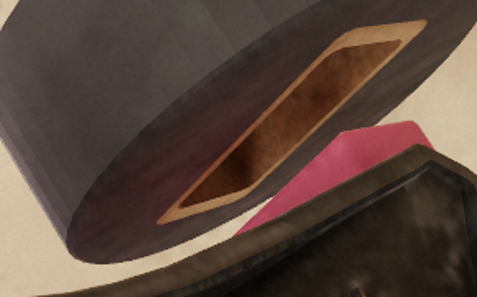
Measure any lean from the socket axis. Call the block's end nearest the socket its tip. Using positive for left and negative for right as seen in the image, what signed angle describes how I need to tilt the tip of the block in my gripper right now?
3°
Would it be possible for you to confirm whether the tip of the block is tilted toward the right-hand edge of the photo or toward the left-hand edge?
It is tilted toward the right-hand edge.
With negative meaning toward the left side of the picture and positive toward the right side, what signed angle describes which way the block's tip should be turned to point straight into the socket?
-3°
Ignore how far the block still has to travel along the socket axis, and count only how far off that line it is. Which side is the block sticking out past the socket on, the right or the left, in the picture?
left
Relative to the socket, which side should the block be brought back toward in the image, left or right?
Right
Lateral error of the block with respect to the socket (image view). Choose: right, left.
Left
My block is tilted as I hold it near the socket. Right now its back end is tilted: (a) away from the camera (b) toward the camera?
b
